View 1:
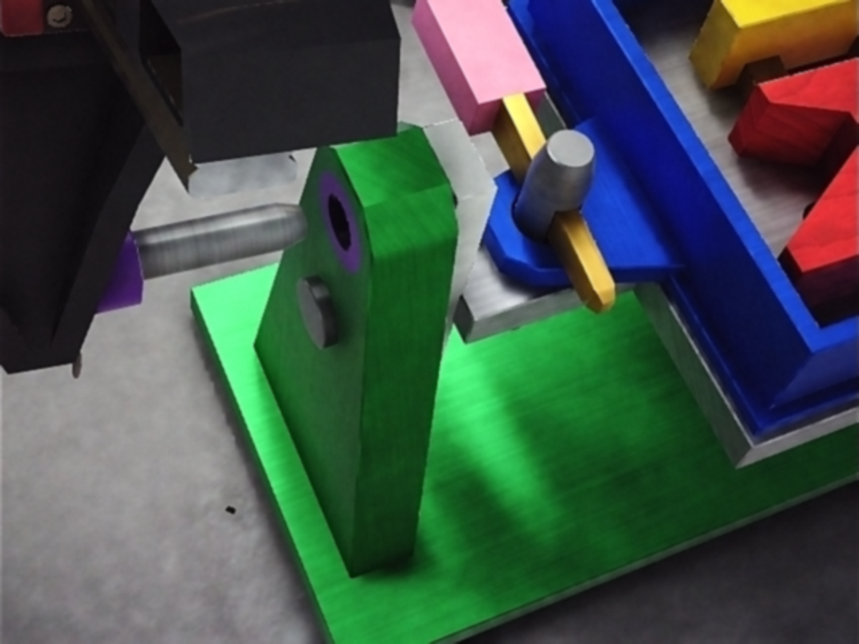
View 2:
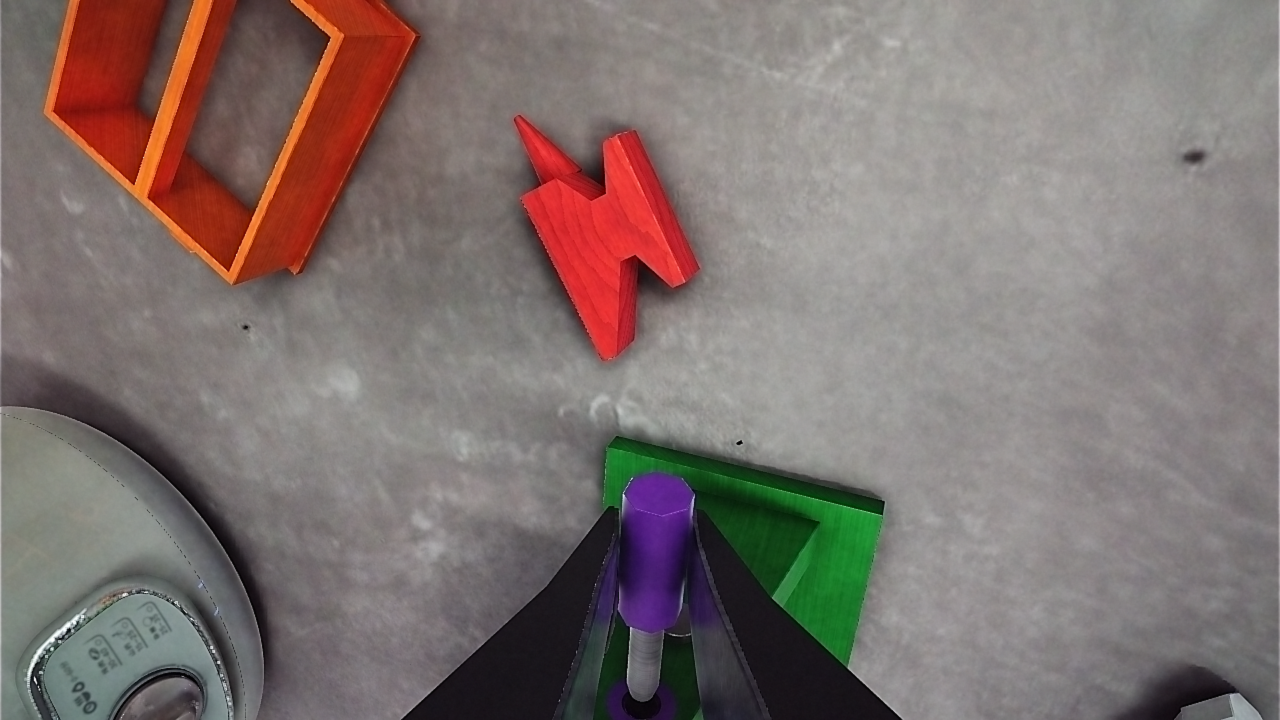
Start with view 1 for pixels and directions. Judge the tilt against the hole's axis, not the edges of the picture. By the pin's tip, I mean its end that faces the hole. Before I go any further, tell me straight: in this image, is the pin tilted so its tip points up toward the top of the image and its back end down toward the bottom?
No

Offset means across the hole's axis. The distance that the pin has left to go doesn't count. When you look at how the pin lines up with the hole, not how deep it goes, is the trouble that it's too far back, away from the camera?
No

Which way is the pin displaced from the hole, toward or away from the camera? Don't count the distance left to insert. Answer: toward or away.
toward

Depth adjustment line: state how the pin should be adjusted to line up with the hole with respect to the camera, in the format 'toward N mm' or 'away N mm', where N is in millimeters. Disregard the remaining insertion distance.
away 2.0 mm

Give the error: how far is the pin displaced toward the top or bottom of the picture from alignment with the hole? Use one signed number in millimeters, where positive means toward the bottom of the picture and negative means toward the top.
-2.0 mm

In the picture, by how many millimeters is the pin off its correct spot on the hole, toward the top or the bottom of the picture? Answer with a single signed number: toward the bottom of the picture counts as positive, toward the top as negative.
-2.0 mm

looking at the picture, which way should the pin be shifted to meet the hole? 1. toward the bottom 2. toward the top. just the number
1

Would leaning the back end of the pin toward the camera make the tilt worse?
Yes

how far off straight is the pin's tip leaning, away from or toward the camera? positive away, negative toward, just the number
+4°

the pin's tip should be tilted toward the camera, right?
yes
